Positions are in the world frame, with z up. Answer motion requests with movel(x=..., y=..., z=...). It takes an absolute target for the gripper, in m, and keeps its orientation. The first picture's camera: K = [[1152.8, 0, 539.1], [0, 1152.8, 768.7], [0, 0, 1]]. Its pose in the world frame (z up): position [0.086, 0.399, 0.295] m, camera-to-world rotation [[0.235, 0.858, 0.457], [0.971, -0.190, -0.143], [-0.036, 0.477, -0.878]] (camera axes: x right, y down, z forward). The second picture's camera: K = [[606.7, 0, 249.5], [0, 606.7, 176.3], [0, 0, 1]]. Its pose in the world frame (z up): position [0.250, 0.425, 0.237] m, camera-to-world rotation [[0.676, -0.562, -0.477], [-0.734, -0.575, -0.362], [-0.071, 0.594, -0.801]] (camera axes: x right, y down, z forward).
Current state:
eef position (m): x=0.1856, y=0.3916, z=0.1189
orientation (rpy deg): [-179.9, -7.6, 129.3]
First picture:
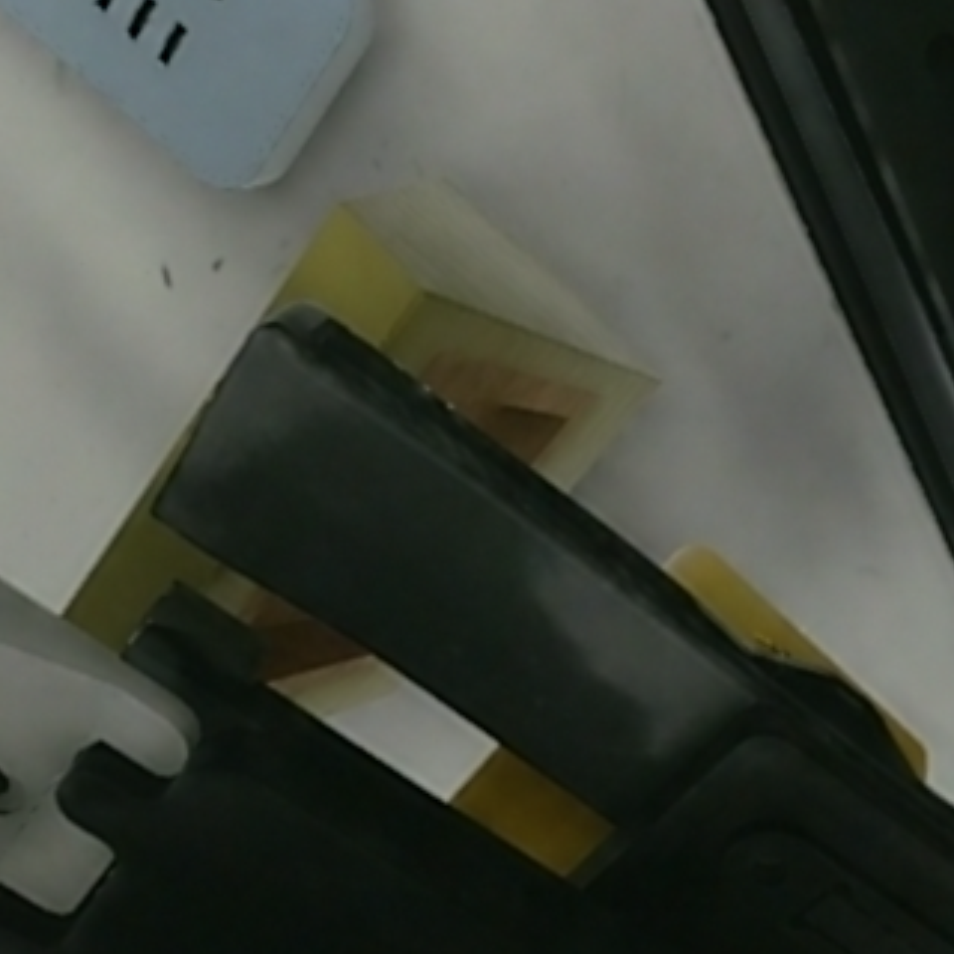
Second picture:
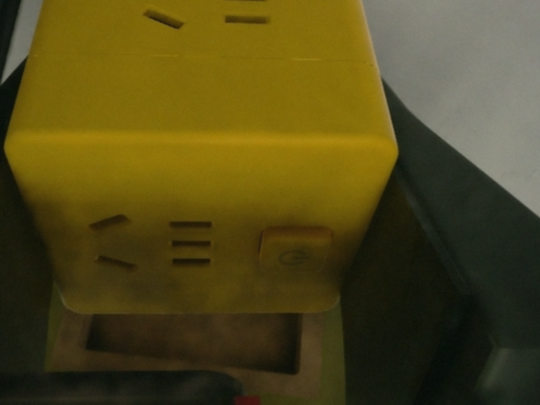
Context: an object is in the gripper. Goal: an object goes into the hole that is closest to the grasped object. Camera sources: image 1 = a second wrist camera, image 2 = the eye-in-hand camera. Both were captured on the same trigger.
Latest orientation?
[-179.9, -7.6, 129.3]
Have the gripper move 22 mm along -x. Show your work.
Now at x=0.1856, y=0.3916, z=0.1189
Move by x=-0.0220, y=0.0000, z=0.0000
x: 0.1856 - 0.0220 = 0.1636
y: 0.3916 + 0.0000 = 0.3916
z: 0.1189 + 0.0000 = 0.1189
So: movel(x=0.1636, y=0.3916, z=0.1189)
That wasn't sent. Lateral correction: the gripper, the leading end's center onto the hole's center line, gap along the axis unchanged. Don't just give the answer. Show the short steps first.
Now at x=0.1856, y=0.3916, z=0.1189
Move by x=0.0002, y=0.0000, z=-0.0003
x: 0.1856 + 0.0002 = 0.1858
y: 0.3916 + 0.0000 = 0.3916
z: 0.1189 - 0.0003 = 0.1186
So: movel(x=0.1858, y=0.3916, z=0.1186)
